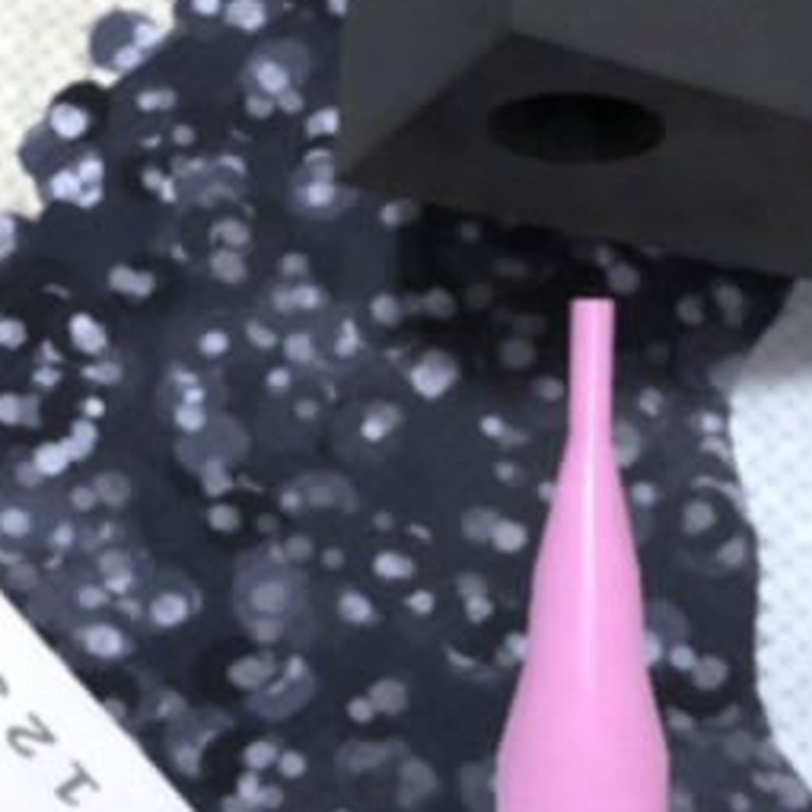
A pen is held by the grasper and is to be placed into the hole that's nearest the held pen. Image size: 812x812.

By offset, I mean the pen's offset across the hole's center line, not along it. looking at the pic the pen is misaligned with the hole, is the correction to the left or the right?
to the left
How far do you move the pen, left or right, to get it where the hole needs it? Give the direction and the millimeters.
1.7 mm left
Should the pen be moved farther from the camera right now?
Yes
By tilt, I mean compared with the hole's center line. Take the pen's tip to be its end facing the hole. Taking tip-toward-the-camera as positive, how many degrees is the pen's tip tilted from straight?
6 degrees
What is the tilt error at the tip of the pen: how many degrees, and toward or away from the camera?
6° toward the camera
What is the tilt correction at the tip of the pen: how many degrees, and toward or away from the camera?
6° away from the camera
